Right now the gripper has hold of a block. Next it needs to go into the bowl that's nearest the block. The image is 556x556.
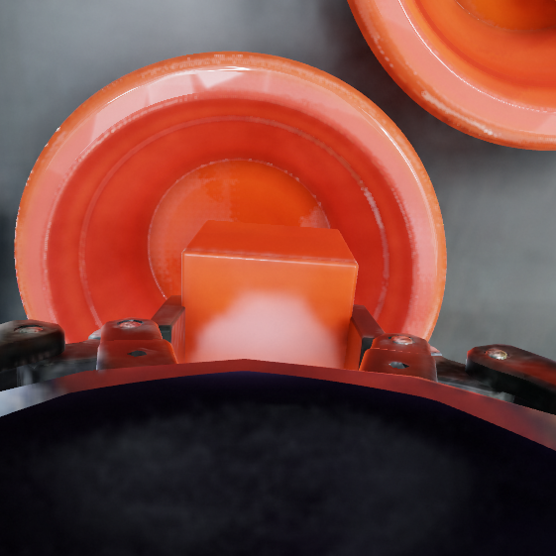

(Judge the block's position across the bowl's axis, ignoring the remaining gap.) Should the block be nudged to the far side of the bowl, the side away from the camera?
Yes
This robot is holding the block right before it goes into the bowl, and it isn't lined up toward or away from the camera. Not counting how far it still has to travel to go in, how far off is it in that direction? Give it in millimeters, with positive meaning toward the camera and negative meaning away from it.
+13.4 mm
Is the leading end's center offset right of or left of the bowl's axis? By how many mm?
Right, 13.7 mm
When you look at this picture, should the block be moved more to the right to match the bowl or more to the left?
left
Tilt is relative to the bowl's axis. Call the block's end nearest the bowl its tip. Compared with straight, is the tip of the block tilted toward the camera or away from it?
The tip is tilted 3.9° away from the camera.
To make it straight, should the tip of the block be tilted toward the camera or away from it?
The tip should be tilted 3.9° toward the camera.
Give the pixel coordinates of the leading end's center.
[268, 288]
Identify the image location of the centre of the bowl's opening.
[231, 294]
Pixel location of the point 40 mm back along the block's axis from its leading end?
[265, 332]
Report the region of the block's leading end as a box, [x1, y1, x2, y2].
[203, 219, 339, 351]
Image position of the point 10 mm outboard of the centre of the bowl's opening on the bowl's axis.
[229, 303]
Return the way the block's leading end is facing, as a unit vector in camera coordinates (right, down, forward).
[0.02, -0.36, 0.93]
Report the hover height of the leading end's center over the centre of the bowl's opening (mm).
21.9 mm
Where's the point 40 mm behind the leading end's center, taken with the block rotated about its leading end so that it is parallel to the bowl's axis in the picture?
[265, 340]
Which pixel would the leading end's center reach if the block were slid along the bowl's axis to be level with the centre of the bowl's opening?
[269, 268]
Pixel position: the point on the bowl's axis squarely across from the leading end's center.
[226, 316]
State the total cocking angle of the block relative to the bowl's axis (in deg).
4.0°
